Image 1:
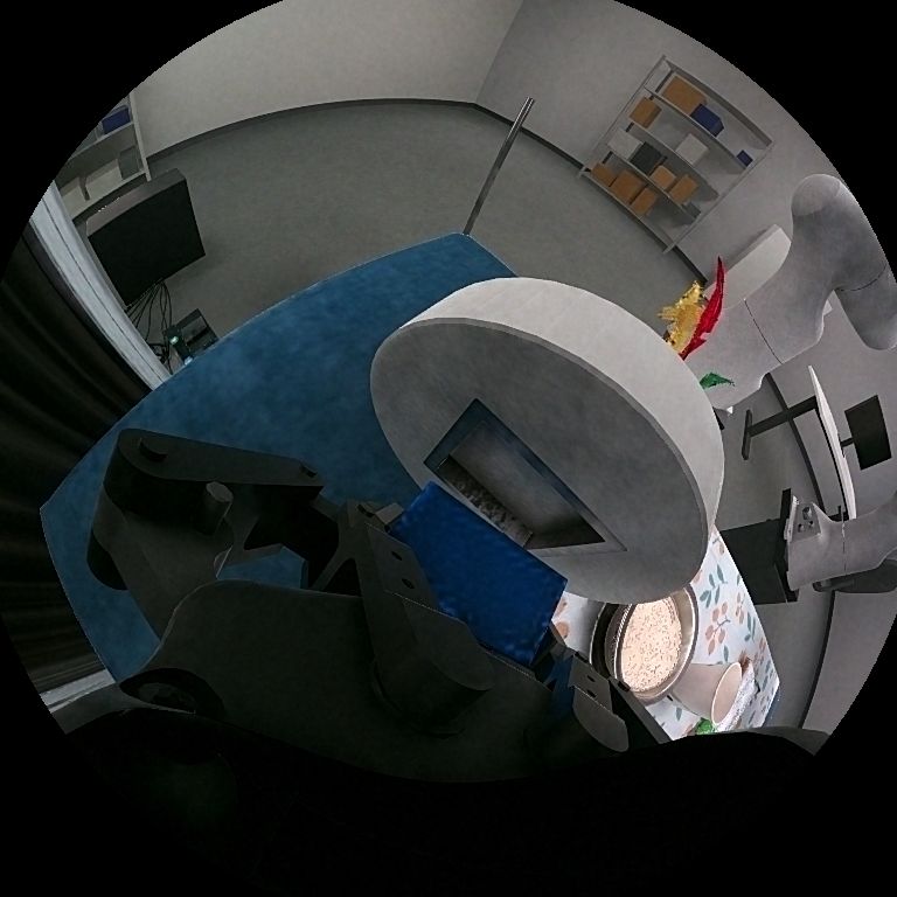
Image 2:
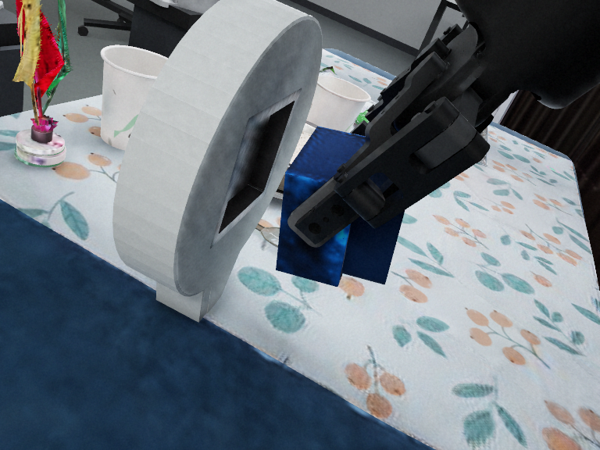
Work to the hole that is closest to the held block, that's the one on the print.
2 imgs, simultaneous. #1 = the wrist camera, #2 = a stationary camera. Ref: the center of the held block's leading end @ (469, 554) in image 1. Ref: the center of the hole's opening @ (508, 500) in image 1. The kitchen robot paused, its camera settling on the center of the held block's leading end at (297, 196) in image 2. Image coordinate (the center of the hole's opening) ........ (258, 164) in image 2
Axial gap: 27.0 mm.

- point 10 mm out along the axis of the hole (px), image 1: (495, 517)
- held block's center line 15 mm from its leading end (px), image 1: (452, 582)
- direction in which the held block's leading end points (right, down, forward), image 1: [0.51, -0.62, 0.60]
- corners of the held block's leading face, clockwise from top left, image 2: (317, 125), (306, 213), (275, 271), (285, 172)
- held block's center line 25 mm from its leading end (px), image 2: (339, 206)
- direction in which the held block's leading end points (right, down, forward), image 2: [-0.95, -0.24, 0.18]
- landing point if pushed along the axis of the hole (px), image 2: (256, 176)
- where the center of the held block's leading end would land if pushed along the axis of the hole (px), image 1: (505, 509)
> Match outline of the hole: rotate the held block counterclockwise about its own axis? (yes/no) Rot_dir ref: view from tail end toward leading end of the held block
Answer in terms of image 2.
no
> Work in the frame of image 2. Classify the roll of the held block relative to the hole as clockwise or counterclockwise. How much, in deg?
6° counterclockwise
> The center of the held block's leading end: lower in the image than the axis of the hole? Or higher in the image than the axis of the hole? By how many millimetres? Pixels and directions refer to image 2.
6.5 mm lower
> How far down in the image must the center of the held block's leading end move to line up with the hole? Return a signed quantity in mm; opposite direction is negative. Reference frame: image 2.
-6.5
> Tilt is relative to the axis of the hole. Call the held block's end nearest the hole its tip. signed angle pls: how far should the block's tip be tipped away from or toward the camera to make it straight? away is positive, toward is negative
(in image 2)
-3°
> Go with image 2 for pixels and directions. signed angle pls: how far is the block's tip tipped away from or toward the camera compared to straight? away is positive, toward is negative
+3°
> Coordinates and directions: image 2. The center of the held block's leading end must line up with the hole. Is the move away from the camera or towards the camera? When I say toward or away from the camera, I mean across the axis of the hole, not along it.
towards
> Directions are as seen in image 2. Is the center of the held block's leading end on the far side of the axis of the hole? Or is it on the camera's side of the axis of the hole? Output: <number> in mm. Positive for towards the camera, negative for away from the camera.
-7.5
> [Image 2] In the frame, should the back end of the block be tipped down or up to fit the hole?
down
